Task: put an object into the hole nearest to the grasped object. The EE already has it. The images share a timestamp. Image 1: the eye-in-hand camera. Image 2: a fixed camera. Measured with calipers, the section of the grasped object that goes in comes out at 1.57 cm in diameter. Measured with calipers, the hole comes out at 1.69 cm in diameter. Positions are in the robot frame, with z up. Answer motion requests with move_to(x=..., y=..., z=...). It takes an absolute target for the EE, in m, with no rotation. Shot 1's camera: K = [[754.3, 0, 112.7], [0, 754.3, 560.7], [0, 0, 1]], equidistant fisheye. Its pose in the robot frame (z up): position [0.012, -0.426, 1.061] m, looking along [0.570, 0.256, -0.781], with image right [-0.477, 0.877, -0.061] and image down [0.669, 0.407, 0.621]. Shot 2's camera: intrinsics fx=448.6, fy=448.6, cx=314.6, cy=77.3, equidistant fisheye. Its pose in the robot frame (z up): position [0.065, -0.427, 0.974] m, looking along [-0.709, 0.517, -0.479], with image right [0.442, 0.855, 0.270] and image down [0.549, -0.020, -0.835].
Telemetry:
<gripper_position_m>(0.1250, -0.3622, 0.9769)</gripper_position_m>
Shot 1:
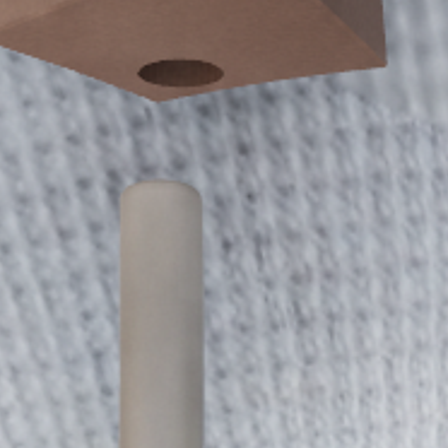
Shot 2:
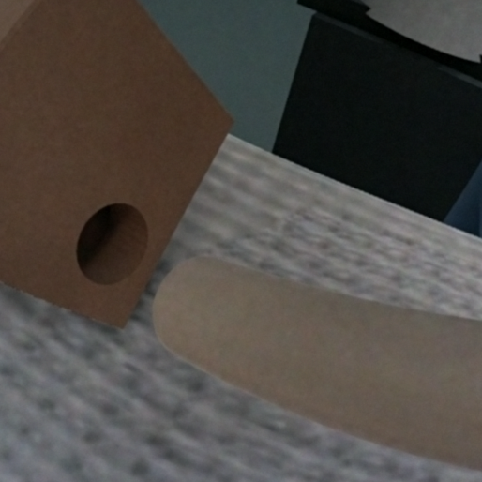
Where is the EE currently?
(0.1250, -0.3622, 0.9769)
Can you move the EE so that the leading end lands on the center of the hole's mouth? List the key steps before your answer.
Now at (0.1250, -0.3622, 0.9769)
Move by (-0.0212, -0.0075, -0.0129)
x: 0.1250 - 0.0212 = 0.1038
y: -0.3622 - 0.0075 = -0.3697
z: 0.9769 - 0.0129 = 0.9640
=> move_to(x=0.1038, y=-0.3697, z=0.9640)
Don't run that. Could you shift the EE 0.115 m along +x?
move_to(x=0.2400, y=-0.3622, z=0.9769)
